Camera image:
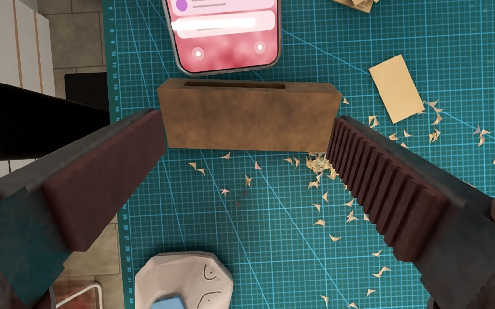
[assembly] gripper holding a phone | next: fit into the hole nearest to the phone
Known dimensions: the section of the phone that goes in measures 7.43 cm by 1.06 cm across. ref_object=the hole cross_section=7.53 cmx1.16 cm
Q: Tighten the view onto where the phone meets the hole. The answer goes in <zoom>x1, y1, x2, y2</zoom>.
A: <zoom>130, 0, 320, 190</zoom>
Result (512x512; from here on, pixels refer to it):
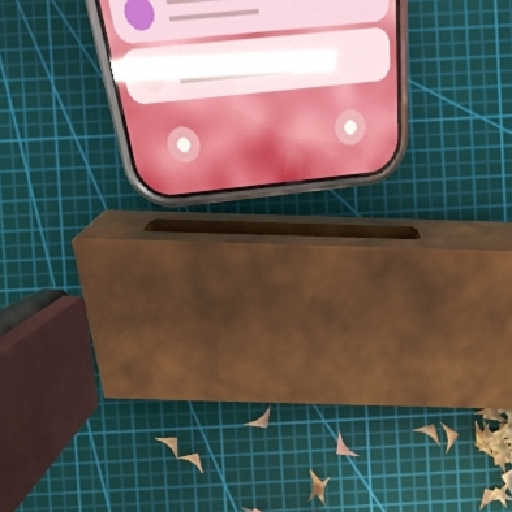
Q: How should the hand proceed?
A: Tilt the phone's tail end 6° to the right and 5° toward the viewer, pivoting on its leading end. Turn it 10° clockwise, as seen from its tail end. Move the phone 2.8 mm to the right and 2.6 mm toward the viewer. Then guide it straight in.
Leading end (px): (272, 194)
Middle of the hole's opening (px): (283, 228)
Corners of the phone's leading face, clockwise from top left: (158, 203), (379, 179), (388, 184), (155, 210)
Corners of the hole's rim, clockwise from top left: (151, 218), (415, 226), (421, 239), (141, 231)
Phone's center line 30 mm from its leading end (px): (258, 66)
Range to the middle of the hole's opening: 17.2 cm
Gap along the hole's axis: 8.6 mm
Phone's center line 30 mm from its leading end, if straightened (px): (270, 66)
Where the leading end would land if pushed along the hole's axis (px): (273, 225)
